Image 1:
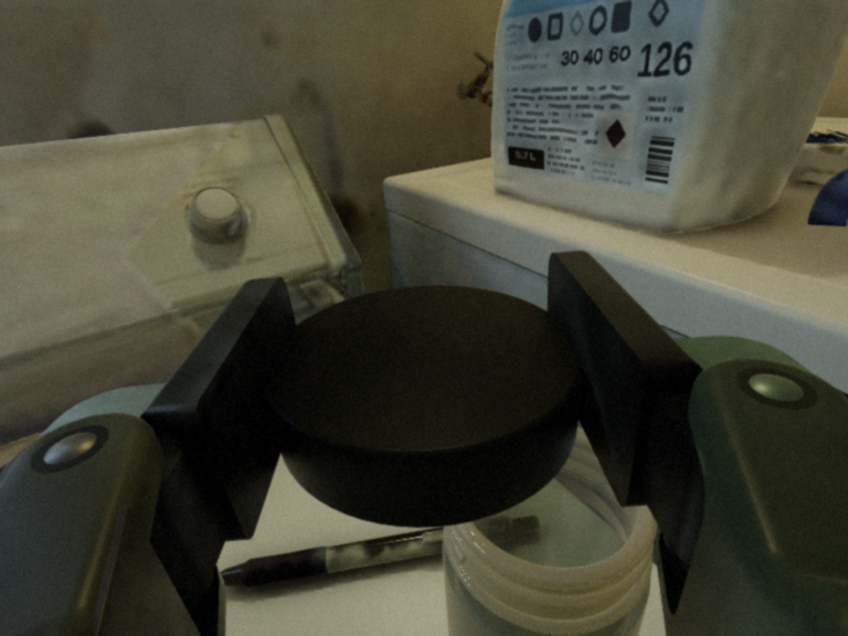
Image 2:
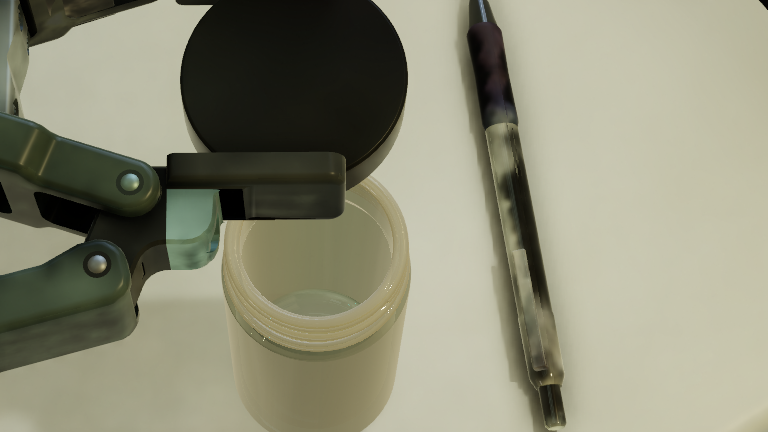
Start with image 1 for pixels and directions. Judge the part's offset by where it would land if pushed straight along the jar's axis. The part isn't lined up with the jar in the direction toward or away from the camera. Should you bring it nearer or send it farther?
Farther
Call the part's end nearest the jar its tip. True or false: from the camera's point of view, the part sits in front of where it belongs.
True
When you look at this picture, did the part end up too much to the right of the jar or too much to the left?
left
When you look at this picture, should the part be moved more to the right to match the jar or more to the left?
right
